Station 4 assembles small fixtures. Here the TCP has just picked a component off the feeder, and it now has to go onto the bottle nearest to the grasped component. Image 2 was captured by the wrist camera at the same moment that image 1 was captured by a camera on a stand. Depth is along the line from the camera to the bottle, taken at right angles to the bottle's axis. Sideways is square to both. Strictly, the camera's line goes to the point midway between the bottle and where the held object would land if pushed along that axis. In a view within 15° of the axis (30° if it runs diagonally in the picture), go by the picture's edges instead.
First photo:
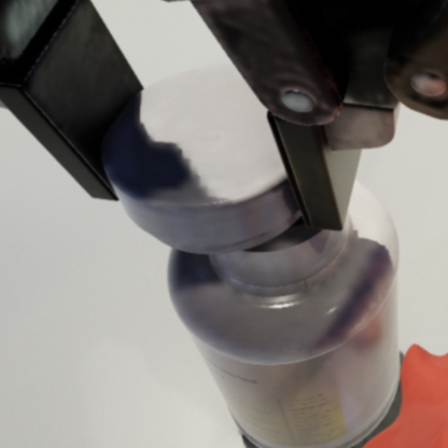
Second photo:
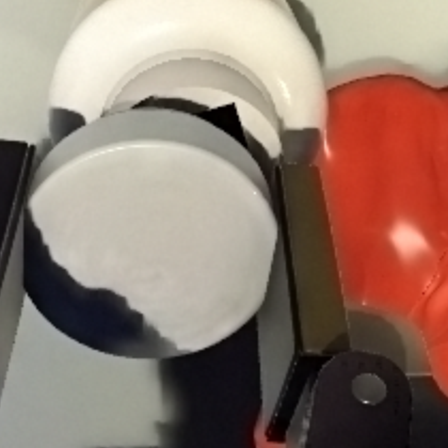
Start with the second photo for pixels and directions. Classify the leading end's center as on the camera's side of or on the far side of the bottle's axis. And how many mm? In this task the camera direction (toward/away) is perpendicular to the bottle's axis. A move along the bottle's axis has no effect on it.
3.0 mm to the far side
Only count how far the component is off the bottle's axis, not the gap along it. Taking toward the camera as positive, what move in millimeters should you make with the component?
3.0 mm
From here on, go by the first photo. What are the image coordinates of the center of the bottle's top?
[271, 192]
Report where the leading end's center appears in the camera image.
[229, 182]
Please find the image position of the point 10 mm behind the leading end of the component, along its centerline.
[219, 148]
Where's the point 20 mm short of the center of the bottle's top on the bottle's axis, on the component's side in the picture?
[254, 125]
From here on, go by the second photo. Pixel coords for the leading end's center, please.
[148, 207]
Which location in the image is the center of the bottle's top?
[191, 173]
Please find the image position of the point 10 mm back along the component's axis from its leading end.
[148, 241]
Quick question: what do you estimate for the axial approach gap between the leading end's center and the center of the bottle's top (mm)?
6.1
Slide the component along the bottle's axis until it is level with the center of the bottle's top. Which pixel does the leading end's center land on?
[149, 189]
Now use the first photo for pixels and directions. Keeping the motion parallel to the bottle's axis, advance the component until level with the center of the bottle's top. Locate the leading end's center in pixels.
[234, 201]
